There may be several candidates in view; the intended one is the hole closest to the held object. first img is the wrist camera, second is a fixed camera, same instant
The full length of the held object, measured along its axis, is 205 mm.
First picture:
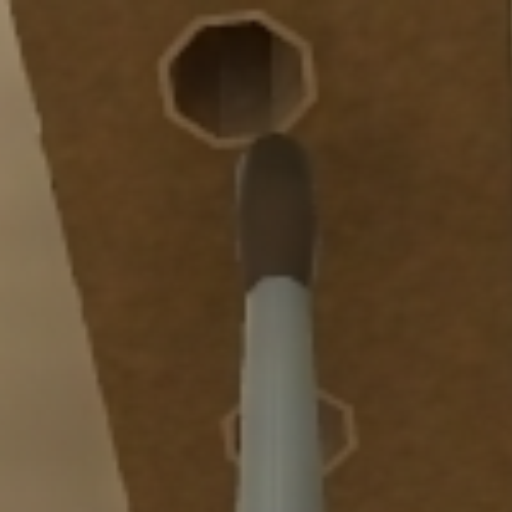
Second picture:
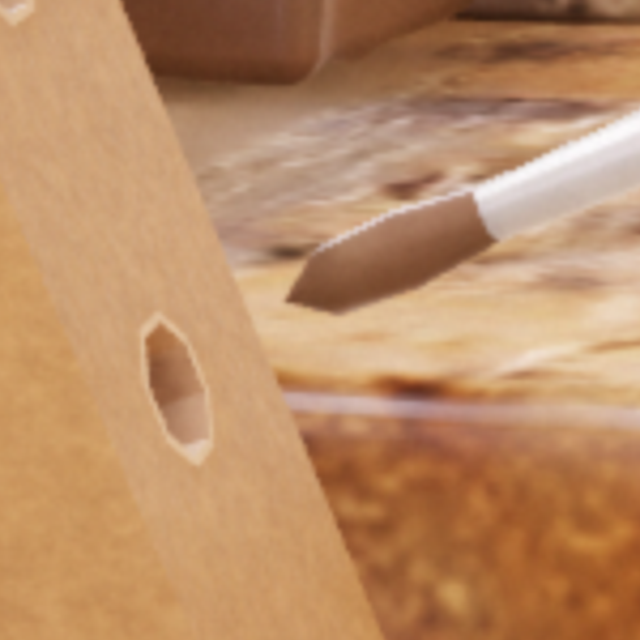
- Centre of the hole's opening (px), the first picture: [237, 81]
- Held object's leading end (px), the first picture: [275, 132]
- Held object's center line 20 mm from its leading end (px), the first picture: [278, 321]
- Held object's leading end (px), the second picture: [282, 302]
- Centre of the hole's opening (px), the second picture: [177, 388]
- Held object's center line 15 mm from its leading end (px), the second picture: [453, 229]
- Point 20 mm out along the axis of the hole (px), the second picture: [409, 312]
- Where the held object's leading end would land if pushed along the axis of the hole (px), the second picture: [173, 338]
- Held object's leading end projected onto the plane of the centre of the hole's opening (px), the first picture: [274, 39]

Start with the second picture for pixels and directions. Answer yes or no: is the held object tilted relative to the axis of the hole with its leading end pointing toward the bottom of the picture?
Yes

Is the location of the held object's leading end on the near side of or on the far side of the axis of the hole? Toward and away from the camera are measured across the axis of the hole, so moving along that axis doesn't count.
Far side

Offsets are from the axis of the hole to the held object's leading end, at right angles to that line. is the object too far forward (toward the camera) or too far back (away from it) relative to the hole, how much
too far back, 2 mm

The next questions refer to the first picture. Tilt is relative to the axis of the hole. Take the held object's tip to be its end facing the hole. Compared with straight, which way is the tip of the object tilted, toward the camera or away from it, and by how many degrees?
Away from the camera, 4°

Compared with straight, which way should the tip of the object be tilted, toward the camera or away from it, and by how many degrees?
Toward the camera, 4°
